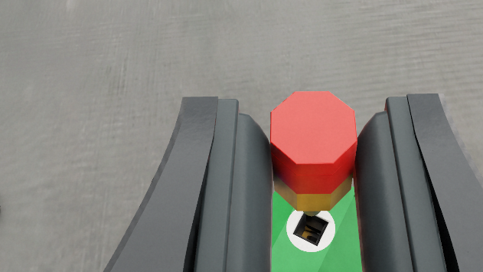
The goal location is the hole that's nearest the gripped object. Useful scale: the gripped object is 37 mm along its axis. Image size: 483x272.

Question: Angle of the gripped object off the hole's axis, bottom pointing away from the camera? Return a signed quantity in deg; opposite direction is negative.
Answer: -1
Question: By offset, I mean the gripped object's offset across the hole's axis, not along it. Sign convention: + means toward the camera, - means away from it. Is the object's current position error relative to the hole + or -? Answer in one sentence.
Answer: The error is +.
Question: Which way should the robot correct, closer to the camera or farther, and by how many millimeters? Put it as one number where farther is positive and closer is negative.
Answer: +3.5 mm
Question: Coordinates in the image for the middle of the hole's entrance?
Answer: x=310, y=227
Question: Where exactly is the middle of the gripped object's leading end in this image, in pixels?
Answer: x=311, y=209
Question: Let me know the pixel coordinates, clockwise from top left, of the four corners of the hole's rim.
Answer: x=305, y=211, x=327, y=222, x=316, y=244, x=294, y=232
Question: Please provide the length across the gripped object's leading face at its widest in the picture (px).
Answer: 20 px
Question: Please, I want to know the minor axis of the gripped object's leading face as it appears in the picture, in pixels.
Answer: 18 px
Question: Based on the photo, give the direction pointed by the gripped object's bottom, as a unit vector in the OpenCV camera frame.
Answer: [0.04, 0.63, 0.77]
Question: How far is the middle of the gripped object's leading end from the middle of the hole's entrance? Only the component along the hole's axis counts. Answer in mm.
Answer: 20.3 mm
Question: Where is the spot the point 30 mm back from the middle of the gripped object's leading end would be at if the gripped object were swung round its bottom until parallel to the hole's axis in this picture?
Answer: x=310, y=146
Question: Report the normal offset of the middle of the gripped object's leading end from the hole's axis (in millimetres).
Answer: 3.6 mm
